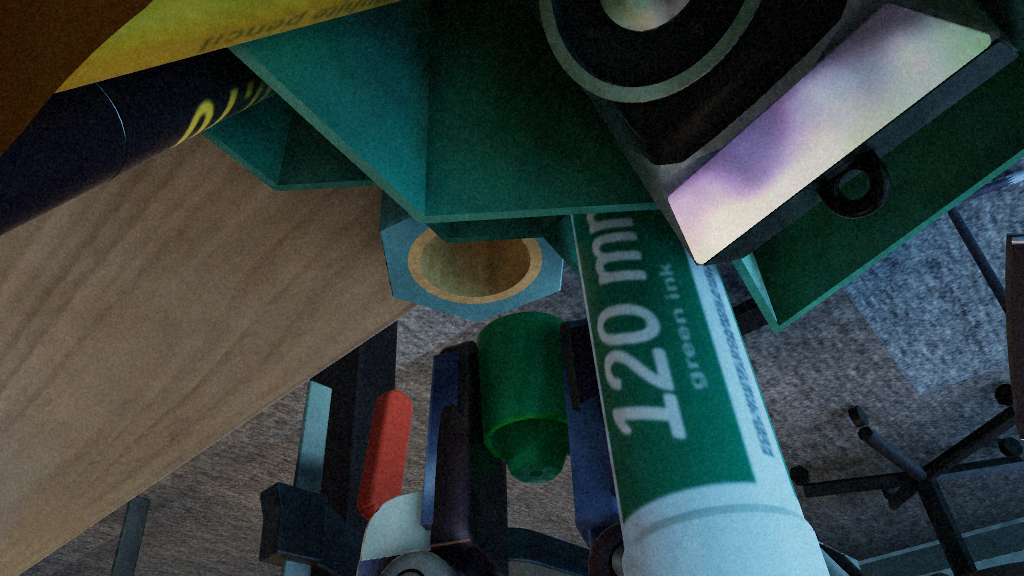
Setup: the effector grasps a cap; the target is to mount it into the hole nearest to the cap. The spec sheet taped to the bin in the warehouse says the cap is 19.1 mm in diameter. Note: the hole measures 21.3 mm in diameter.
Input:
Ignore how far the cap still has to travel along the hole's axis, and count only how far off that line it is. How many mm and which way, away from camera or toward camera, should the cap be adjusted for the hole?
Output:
7.9 mm toward the camera.
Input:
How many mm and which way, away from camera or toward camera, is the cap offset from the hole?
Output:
7.9 mm away from the camera.
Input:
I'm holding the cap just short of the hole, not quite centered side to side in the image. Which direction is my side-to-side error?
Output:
Rightward.
